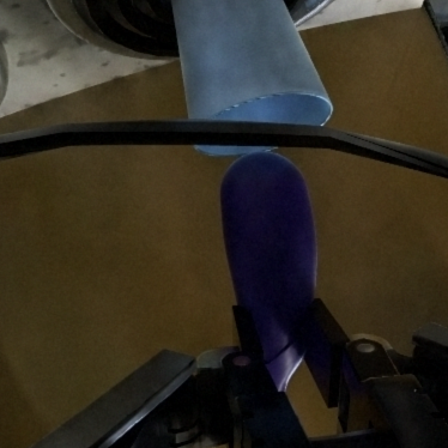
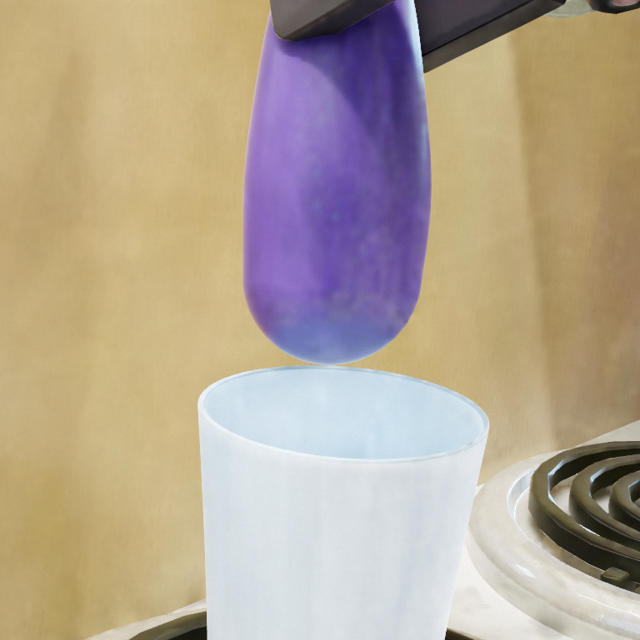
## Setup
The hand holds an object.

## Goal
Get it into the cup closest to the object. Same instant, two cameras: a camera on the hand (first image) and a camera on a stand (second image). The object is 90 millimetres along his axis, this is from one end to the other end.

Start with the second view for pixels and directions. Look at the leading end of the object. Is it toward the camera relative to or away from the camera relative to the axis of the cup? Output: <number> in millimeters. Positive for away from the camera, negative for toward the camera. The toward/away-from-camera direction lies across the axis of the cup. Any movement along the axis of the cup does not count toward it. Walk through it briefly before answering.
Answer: The second view: leading end at [328, 364], cup at [345, 408]
The first view: leading end at [257, 151], cup at [263, 127]
Let g be the gap along the axis, d the offset away from the second view's camera, and s the offset to the right in the second view
s ≈ -3.6 mm
In the second view it looks 7.2 mm out along the axis: 0.95 g + 0.32 d = 7.2
In the first view it looks -4.2 mm across the axis (right is positive): -0.81 d - 0.59 s = -4.2
Solving: g = 4.9 mm, d = 7.8 mm
=> 7.8
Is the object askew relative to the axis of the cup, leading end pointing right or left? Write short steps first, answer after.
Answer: Leading end at [328, 364]
50 mm back along its center line: [337, 66]
If it were straight, that would be at [351, 65]
The difference has a component of 15.5 px left
At about 6.16 px/mm, that's 15.5 / 6.16 = 2.5 mm
Its back end leans asin(2.5 / 50) = 3° that way, so its leading end points right
=> Right
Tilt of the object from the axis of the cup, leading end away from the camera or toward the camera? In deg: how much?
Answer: Toward, 11°
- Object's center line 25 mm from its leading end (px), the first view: [266, 223]
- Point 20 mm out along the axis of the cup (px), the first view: [278, 183]
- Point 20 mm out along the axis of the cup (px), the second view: [355, 292]
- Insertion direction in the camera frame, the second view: [-0.11, 0.95, 0.30]
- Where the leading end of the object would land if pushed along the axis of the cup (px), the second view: [325, 392]
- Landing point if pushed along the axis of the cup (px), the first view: [253, 138]
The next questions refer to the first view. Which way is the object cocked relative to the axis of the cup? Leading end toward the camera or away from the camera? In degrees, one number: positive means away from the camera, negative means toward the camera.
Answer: -9
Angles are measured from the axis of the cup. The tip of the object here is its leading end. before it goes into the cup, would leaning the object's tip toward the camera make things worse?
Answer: yes
